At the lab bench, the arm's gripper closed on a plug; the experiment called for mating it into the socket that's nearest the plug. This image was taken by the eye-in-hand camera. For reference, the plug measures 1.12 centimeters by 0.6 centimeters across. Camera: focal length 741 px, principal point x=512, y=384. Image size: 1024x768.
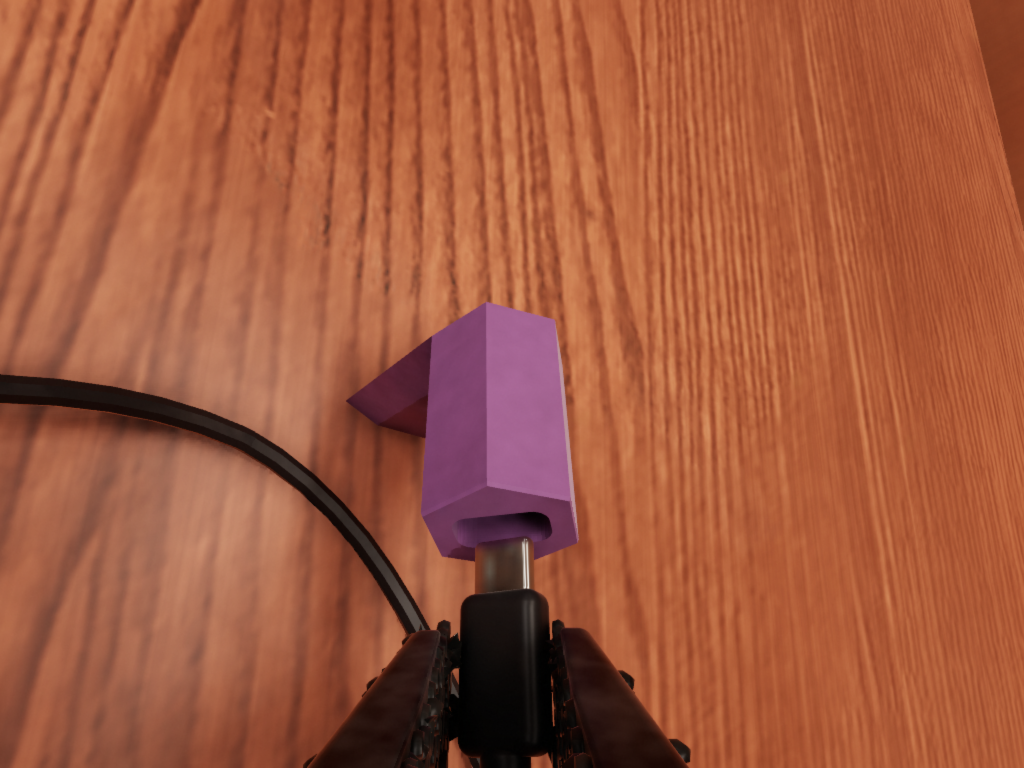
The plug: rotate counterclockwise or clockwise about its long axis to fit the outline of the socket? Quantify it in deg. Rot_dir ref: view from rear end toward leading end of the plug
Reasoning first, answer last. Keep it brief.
Across its leading end, its midline runs from x=476, y=543 to x=532, y=535
Matched to the socket, that would run from x=473, y=541 to x=534, y=538
So it's rolled about 16° counterclockwise
Final answer: Clockwise, 16°
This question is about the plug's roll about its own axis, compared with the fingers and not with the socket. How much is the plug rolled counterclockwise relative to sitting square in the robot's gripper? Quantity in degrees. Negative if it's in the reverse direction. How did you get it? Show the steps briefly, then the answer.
Across its leading end, its midline runs from x=476, y=543 to x=532, y=535
Square in the fingers, that would run from x=473, y=540 to x=534, y=539
So it's rolled about 25° counterclockwise
Final answer: +25
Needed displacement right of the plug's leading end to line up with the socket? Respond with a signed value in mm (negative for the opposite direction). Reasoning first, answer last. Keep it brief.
Leading end at x=504, y=539, socket at x=502, y=530
Gap along the axis ≈ 1.4 mm
Pushed straight in, it lands at x=503, y=530
Its miss has a component of 1.5 px right
Scale that way ≈ 7.41 px/mm
Offset = 1.5 / 7.41 = 0.2 mm
Final answer: -0.2
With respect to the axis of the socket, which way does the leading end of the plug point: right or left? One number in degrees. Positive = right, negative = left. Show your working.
Leading end at x=504, y=539
20 mm back along its center line: x=505, y=702
If it were straight, that would be at x=507, y=694
The difference has a component of 2.1 px left
At about 8.43 px/mm, that's 2.1 / 8.43 = 0.2 mm
Its rear end leans asin(0.2 / 20) = 1° that way, so its leading end points right
Final answer: +1
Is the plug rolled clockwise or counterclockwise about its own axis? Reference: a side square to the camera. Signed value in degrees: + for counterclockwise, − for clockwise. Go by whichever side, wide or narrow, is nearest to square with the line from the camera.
+25
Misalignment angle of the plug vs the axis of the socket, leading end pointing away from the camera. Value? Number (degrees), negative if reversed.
-13
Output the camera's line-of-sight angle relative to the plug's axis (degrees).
74°
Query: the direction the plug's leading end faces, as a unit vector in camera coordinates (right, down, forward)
[-0.01, -0.88, 0.47]
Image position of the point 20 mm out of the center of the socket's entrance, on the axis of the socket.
x=505, y=681
